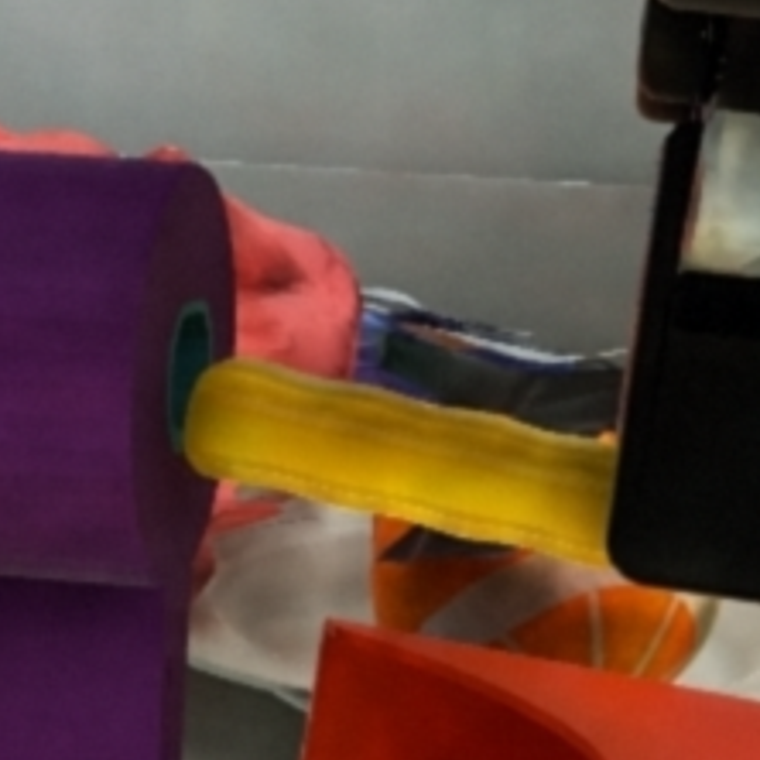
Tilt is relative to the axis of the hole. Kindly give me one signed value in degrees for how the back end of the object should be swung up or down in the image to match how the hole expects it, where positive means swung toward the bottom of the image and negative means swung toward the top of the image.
-9.0°
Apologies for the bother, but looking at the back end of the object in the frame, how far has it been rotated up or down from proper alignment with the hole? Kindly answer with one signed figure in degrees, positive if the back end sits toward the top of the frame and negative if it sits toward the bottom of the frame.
-9.0°
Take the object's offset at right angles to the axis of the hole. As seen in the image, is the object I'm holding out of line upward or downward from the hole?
downward
